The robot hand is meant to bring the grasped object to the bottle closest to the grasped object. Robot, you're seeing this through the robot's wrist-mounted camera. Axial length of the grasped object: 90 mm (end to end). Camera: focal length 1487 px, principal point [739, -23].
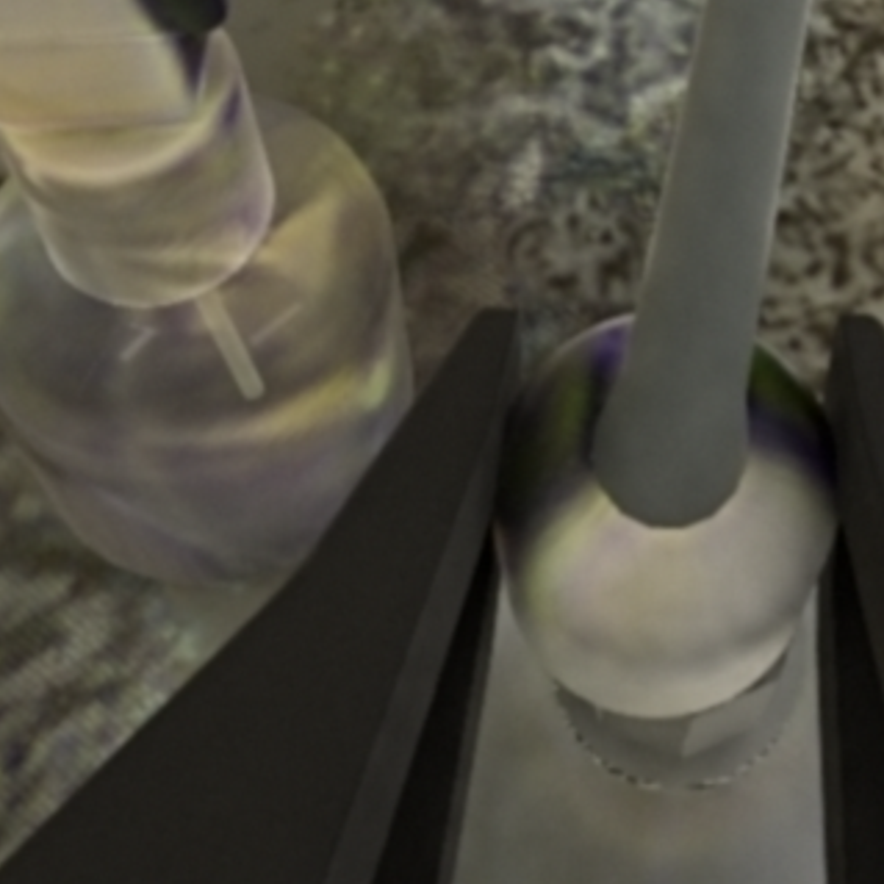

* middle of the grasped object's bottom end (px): [659, 547]
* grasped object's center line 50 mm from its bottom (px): [690, 284]
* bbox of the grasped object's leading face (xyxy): [503, 398, 812, 716]
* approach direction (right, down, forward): [-0.10, 0.64, 0.76]
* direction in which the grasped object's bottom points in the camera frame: [-0.08, 0.59, 0.80]
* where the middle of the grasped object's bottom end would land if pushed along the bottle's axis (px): [652, 587]
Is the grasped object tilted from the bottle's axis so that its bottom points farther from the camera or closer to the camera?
farther
